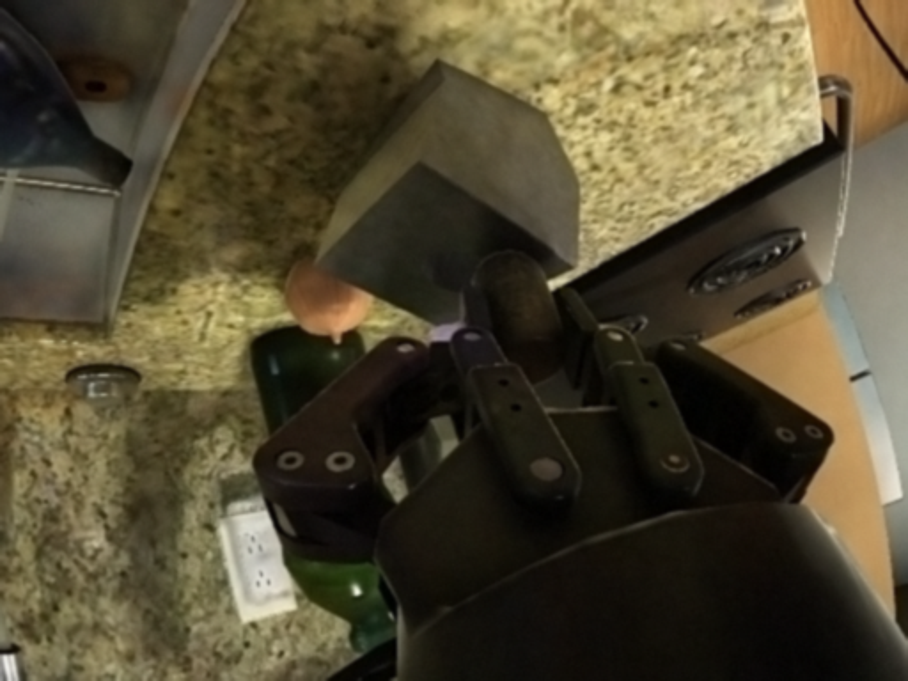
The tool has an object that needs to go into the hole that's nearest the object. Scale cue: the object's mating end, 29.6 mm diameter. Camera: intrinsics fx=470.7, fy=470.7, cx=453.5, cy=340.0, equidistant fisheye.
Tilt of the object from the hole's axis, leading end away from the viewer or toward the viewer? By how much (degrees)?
20° away
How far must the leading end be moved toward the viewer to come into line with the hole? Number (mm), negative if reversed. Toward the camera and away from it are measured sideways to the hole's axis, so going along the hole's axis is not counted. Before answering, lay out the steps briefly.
Leading end at (506, 276), hole at (458, 273)
Gap along the axis ≈ 4.2 mm
Pushed straight in, it lands at (507, 267)
Its miss has a component of 13.3 px toward the viewer
Scale that way ≈ 1.31 px/mm
Offset = 13.3 / 1.31 = 10.2 mm
Answer: -10.2
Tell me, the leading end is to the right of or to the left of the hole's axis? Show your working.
Leading end at (506, 276), hole at (458, 273)
Gap along the axis ≈ 4.2 mm
Pushed straight in, it lands at (507, 267)
Its miss has a component of 47.6 px to the right
Scale that way ≈ 2.38 px/mm
Offset = 47.6 / 2.38 = 20.0 mm
Answer: right
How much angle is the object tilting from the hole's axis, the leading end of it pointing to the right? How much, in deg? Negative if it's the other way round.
-12
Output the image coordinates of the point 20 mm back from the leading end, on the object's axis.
(514, 309)
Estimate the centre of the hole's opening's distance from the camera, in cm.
20.3 cm
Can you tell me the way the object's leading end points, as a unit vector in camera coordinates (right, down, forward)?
[-0.06, -0.72, 0.69]
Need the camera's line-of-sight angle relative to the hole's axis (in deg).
57
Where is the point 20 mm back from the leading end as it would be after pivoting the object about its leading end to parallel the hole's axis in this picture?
(500, 319)
